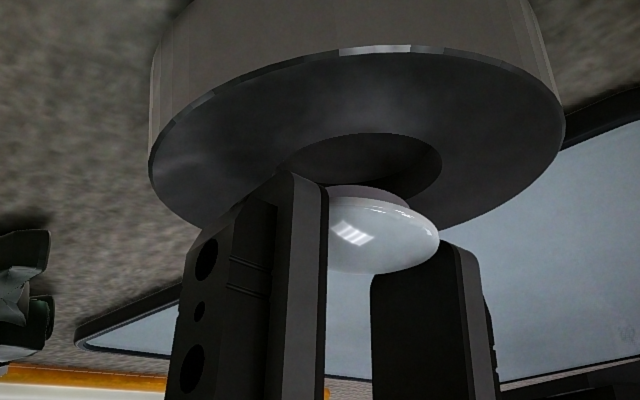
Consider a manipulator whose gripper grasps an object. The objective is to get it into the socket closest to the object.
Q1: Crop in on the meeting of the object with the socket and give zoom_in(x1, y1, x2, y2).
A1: zoom_in(200, 50, 510, 360)
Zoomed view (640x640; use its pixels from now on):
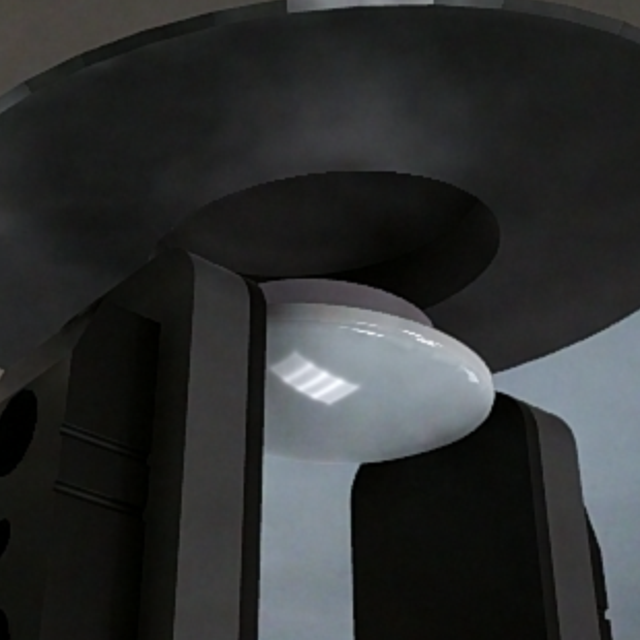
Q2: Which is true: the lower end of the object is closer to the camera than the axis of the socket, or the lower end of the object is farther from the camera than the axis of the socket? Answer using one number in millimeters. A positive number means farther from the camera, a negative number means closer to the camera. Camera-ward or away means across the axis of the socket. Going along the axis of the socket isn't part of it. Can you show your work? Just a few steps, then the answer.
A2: Leading end at [322, 329], socket at [323, 262]
Gap along the axis ≈ 4.7 mm
Pushed straight in, it lands at [316, 281]
Its miss has a component of 17.7 px farther from the camera
Scale that way ≈ 5.07 px/mm
Offset = 17.7 / 5.07 = 3.5 mm
Answer: +3.5
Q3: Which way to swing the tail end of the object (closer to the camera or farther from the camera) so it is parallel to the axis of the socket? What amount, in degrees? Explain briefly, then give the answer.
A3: If it were straight, the object would be seen about 66° from end-on
It's seen about 65° from end-on
Its tail end leans 66 - 65 = 1° closer to the camera, so its leading end points farther from the camera
Answer: 1° farther
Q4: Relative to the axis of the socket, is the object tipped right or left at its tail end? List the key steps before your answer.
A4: Leading end at [322, 329]
10 mm back along its center line: [314, 437]
If it were straight, that would be at [335, 438]
The difference has a component of 21.6 px left
At about 11.95 px/mm, that's 21.6 / 11.95 = 1.8 mm
Its tail end leans asin(1.8 / 10) = 10° that way, so its leading end points right
Answer: Left
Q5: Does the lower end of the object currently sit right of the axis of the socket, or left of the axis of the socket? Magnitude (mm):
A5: 0.8 mm left
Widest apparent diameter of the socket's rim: 356 px
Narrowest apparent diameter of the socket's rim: 160 px
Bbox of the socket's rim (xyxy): [146, 171, 500, 335]
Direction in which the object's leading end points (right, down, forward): [0.10, -0.90, 0.43]
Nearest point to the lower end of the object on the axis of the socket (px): [329, 312]
